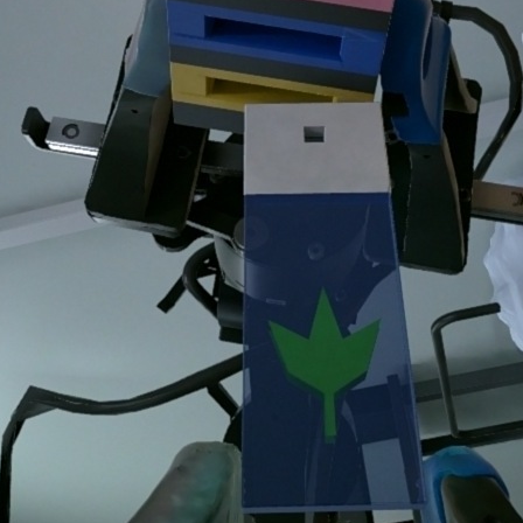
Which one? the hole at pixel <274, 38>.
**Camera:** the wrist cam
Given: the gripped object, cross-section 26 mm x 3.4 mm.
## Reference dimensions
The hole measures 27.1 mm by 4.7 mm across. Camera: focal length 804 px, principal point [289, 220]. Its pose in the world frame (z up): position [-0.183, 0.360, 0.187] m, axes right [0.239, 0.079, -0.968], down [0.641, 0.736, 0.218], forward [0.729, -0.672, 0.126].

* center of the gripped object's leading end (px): [312, 107]
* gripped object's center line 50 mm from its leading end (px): [325, 340]
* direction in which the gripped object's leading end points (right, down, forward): [-0.02, -0.82, 0.58]
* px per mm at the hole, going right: 5.0
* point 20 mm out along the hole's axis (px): [256, 105]
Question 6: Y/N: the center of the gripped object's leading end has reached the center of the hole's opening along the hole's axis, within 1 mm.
no
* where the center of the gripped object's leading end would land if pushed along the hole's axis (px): [322, 62]
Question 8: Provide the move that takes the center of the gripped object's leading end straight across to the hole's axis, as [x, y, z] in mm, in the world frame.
[-7.1, -2.0, 8.0]
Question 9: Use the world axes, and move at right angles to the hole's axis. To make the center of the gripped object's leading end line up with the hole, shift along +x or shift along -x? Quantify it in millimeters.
-x, 7.1 mm
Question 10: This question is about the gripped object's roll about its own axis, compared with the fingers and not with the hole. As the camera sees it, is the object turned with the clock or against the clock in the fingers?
with
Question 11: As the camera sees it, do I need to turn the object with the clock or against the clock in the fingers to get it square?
against
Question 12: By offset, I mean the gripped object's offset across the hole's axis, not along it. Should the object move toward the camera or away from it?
toward
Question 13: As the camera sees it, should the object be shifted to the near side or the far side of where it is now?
the near side
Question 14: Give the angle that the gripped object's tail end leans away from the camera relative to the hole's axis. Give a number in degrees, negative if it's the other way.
2
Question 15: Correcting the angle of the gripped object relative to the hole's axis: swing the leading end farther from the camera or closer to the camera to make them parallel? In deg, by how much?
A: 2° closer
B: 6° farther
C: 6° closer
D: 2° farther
D
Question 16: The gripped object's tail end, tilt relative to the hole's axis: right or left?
right
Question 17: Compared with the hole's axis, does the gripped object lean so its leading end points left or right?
left
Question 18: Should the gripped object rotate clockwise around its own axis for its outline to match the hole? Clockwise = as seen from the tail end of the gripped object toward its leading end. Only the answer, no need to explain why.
yes
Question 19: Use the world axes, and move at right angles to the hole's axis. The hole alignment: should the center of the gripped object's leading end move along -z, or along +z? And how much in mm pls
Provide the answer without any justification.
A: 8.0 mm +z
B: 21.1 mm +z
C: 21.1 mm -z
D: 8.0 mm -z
A
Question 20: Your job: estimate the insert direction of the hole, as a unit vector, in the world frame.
[0.00, -0.97, -0.25]
